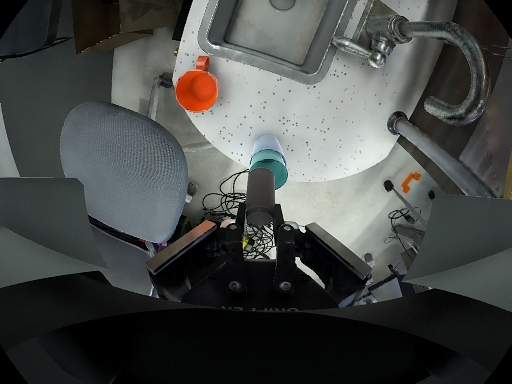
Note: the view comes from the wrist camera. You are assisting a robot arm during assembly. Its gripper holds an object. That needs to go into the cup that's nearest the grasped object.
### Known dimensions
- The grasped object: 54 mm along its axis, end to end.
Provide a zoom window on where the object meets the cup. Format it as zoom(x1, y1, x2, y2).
zoom(170, 90, 330, 250)
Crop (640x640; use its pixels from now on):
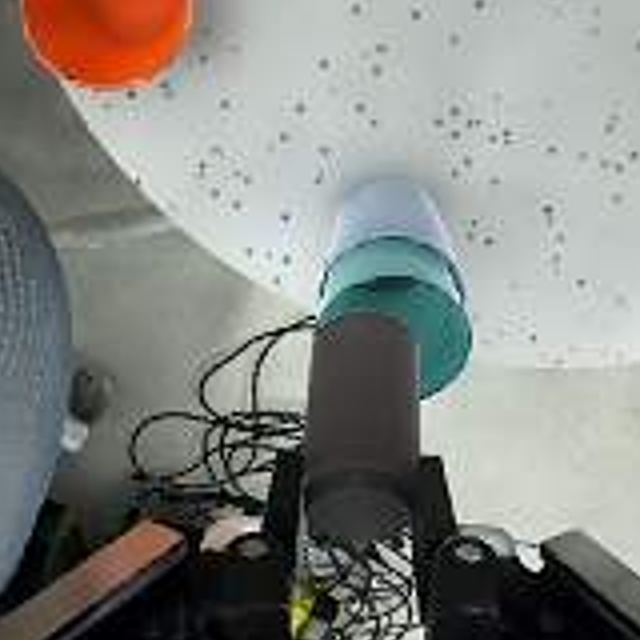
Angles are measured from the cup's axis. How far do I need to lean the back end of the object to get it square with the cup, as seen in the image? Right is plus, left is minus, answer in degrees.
2°
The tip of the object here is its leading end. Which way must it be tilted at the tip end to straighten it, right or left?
left
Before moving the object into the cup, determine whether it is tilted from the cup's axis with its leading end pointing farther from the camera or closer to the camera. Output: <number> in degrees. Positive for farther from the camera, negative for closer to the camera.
-13
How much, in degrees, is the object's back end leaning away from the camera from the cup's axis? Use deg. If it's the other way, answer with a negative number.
13
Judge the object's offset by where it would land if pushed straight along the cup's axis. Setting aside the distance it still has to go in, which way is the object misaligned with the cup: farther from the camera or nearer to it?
Nearer
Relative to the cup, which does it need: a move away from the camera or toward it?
away
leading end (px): (366, 339)
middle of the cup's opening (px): (392, 344)
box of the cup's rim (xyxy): [317, 278, 467, 402]
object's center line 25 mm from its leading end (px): (363, 414)
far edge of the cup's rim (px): (394, 403)
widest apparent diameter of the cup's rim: 150 px
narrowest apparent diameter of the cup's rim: 124 px
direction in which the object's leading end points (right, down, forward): [0.05, -0.78, 0.63]
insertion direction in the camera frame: [0.02, -0.62, 0.79]
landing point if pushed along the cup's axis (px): (365, 288)
